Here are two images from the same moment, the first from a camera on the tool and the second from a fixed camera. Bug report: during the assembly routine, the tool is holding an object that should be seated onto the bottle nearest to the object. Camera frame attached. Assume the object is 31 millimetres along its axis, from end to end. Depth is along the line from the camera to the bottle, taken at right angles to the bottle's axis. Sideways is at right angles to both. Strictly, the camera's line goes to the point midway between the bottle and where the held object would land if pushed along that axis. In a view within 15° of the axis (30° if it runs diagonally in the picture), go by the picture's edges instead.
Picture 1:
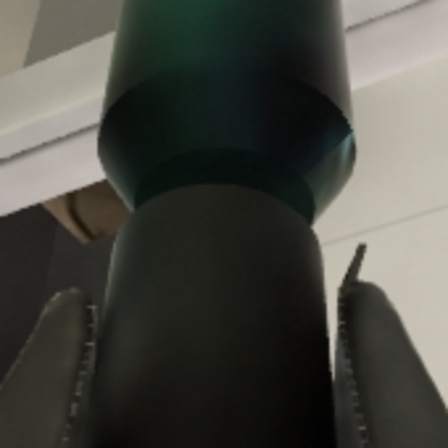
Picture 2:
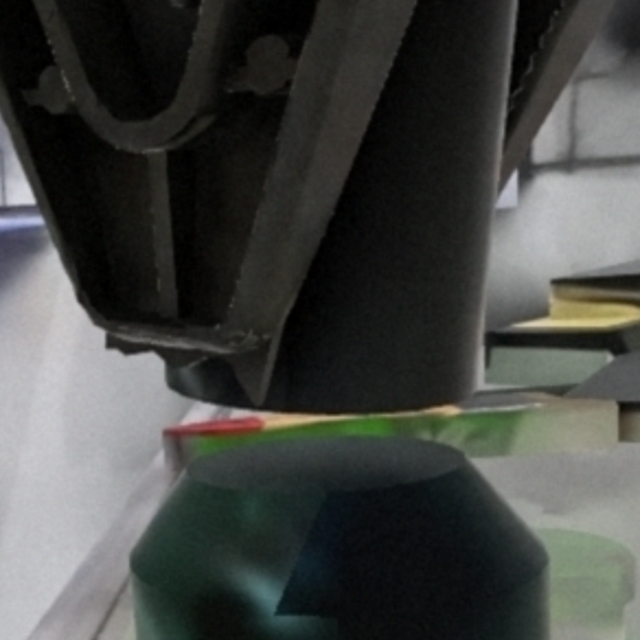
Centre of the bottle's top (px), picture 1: (224, 207)
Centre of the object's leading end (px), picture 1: (217, 261)
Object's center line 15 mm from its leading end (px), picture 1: (211, 407)
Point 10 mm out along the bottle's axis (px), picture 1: (220, 298)
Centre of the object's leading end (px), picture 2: (312, 381)
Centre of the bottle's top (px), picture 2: (319, 460)
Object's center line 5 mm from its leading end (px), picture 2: (316, 312)
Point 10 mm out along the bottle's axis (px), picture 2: (312, 323)
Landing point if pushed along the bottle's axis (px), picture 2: (317, 458)
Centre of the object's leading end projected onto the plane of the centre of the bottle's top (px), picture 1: (219, 210)

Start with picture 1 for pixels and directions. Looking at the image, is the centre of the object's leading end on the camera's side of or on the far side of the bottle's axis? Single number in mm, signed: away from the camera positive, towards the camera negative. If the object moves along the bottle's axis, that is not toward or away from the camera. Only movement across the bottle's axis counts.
0

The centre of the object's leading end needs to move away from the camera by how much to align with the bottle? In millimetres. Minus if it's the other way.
0

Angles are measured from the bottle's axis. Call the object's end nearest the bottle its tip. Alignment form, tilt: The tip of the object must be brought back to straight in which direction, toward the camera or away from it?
The tip must be brought back 7° toward the camera.

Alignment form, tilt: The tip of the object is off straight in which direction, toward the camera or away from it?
The tip is off straight by 7° away from the camera.
